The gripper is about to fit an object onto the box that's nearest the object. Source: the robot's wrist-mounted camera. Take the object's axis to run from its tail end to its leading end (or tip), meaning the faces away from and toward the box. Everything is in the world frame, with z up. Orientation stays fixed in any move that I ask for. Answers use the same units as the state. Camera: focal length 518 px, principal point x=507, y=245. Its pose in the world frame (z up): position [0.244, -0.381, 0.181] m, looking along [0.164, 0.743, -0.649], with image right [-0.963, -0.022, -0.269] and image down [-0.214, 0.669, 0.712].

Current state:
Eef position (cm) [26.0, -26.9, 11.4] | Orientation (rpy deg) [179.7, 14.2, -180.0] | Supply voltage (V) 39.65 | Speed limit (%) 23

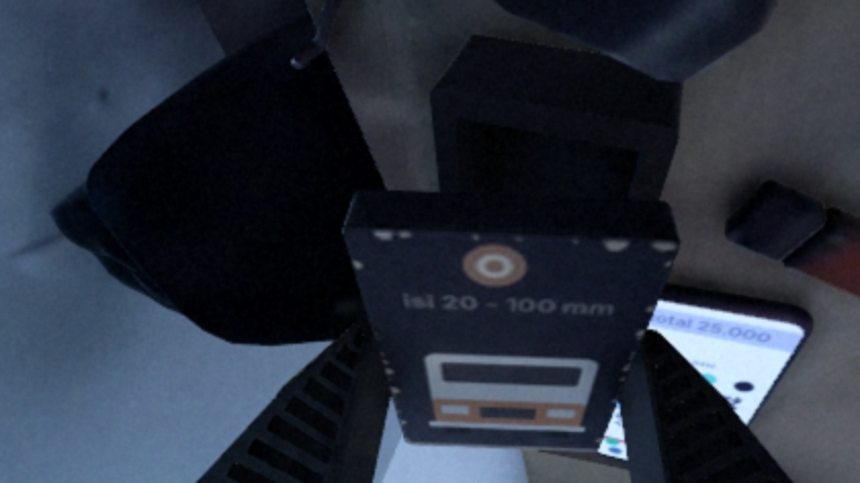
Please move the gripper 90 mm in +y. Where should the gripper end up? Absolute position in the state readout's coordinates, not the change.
[26.0, -17.9, 11.4]
